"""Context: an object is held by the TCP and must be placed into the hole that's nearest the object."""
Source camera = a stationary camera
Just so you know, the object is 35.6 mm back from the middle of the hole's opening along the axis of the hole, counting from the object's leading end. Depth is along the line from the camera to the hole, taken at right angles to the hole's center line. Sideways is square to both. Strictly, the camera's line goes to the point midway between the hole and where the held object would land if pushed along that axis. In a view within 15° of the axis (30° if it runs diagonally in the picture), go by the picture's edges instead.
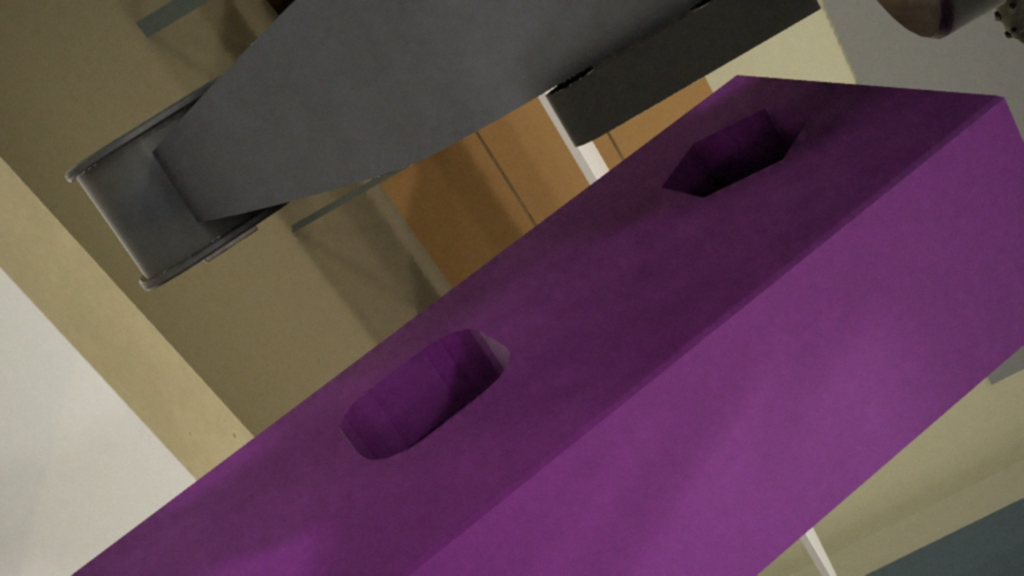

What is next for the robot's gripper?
Swing the object's rear end 10° toward the camera, pivoting on its leading end. Shift the object 12 mm right and 5 mm toward the camera. Then guide it straight in.
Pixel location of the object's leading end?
(226, 244)
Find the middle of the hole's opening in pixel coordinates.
(422, 391)
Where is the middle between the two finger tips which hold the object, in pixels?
(171, 189)
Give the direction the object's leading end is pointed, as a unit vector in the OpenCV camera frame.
[0.52, 0.83, 0.21]
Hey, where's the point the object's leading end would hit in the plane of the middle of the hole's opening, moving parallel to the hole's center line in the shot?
(354, 423)
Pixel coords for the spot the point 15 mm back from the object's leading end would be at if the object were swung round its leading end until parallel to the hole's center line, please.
(166, 162)
